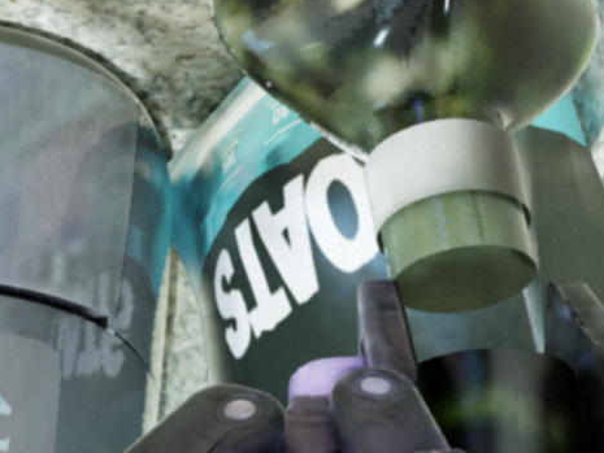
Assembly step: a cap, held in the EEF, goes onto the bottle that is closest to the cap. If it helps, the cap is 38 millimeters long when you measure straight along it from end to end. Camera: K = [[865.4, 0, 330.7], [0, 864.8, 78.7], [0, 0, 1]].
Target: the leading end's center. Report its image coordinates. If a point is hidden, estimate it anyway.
(484, 384)

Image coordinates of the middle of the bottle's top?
(463, 281)

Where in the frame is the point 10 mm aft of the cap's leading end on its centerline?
(491, 445)

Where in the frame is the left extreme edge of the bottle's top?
(391, 294)

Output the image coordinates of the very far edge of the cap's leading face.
(490, 415)

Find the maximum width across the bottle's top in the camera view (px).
147

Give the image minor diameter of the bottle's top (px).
65

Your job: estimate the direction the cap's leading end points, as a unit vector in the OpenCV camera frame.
[0.00, -0.76, 0.65]

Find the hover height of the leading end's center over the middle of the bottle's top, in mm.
19.6

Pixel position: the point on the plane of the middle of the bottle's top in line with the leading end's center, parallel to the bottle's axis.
(463, 280)

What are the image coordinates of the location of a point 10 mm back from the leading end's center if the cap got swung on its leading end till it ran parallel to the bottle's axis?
(496, 445)

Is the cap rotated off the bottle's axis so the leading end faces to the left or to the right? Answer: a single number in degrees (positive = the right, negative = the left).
5

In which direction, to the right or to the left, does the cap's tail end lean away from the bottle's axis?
Left

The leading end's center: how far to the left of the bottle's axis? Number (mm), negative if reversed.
0.0

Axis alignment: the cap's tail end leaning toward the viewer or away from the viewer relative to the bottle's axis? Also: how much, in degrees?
2 degrees toward

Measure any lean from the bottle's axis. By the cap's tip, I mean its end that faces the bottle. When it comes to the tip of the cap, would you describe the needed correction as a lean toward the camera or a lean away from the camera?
Toward
